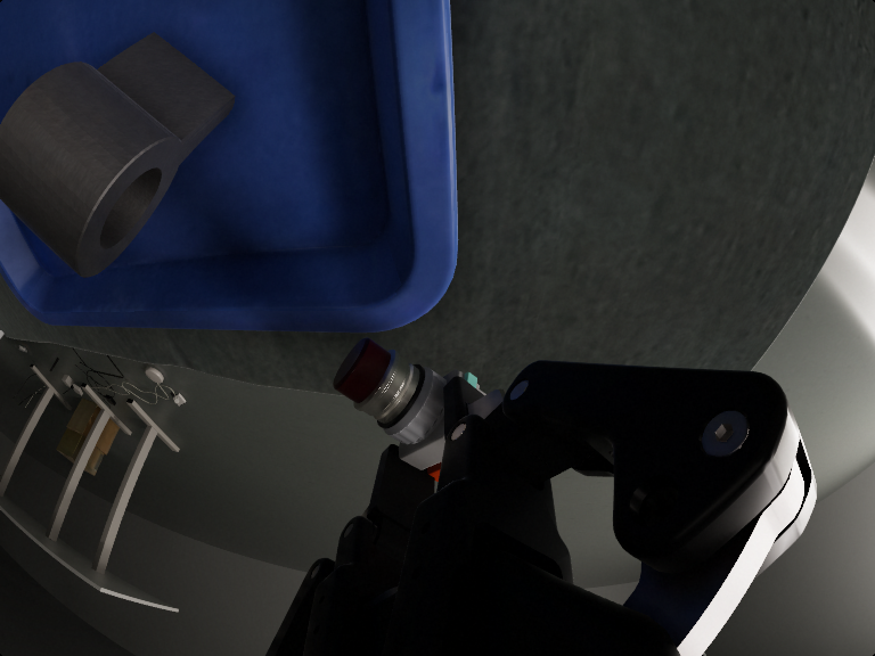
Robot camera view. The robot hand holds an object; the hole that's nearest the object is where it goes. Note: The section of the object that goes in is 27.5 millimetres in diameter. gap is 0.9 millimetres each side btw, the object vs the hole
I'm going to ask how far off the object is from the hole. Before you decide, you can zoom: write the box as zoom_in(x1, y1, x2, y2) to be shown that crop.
zoom_in(0, 70, 480, 550)
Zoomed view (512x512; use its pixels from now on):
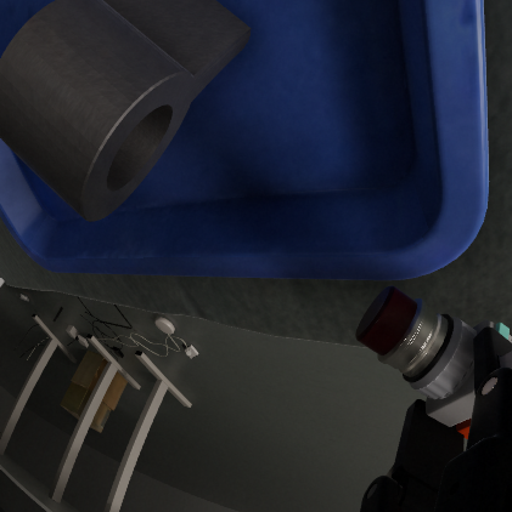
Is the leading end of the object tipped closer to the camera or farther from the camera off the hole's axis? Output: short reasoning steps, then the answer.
If it were straight, the object would be seen about 111° from end-on
It's seen about 101° from end-on
Its back end leans 111 - 101 = 10° closer to the camera, so its leading end points farther from the camera
Answer: farther
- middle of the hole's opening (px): (139, 148)
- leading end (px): (372, 311)
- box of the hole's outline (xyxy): [106, 104, 172, 191]
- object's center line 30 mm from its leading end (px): (445, 359)
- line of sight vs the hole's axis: 71°
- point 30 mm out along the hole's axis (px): (214, 208)
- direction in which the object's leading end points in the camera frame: [-0.75, -0.57, -0.32]
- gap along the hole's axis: 87.7 mm
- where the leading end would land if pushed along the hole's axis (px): (144, 140)
